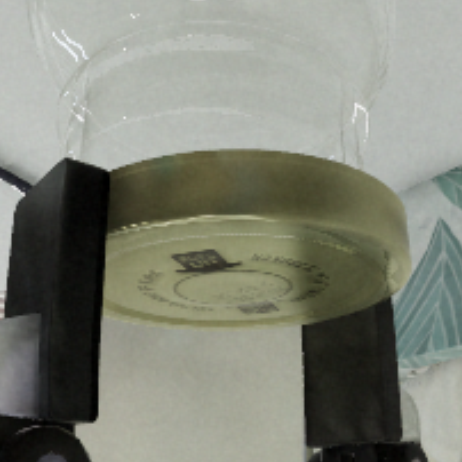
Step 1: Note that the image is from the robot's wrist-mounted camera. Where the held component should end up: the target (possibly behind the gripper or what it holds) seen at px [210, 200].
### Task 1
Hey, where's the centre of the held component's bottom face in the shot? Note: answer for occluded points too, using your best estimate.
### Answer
[229, 236]

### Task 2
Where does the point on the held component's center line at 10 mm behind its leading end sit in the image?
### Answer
[231, 287]

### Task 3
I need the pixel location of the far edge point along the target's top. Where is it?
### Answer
[210, 260]

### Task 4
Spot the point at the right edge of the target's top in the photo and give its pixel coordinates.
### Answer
[360, 206]

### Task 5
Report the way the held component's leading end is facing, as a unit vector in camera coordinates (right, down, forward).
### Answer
[0.01, -0.94, 0.34]

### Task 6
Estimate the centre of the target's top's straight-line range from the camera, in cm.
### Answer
11.6 cm

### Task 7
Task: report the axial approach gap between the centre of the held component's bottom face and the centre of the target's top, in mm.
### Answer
7 mm

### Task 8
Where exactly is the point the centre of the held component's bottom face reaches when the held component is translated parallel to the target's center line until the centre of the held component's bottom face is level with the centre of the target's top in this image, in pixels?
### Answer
[230, 201]

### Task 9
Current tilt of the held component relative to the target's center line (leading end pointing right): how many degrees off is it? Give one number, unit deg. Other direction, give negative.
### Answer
-2.5

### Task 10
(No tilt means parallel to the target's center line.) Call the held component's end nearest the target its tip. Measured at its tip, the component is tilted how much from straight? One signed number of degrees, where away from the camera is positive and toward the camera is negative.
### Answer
-3.3°

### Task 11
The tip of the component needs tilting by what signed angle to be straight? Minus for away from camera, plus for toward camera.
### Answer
-3.3°

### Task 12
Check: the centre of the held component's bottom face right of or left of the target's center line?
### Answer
right

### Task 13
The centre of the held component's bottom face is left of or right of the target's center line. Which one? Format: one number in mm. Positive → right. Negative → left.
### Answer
4

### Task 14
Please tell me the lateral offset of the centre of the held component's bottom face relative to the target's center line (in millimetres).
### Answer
4 mm
